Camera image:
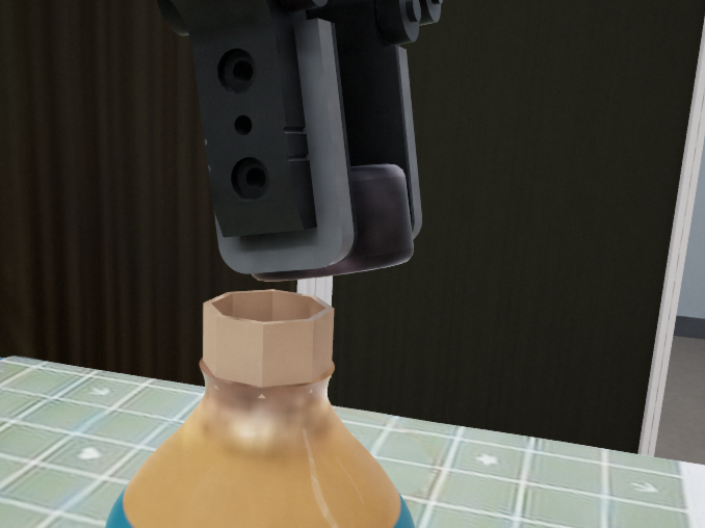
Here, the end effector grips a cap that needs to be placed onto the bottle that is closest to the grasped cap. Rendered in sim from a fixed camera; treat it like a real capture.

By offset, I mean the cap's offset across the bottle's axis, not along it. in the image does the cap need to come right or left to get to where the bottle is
left
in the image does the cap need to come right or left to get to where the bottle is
left
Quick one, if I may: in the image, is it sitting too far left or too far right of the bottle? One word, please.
right
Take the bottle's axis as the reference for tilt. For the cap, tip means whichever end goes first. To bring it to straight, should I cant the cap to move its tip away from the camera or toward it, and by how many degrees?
Tip away from the camera, 10°
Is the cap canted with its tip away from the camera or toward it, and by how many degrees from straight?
Tip toward the camera, 10°
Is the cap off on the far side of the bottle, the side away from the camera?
No
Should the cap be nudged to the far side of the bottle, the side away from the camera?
Yes
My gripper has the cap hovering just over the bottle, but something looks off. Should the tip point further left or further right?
Further left.
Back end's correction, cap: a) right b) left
a
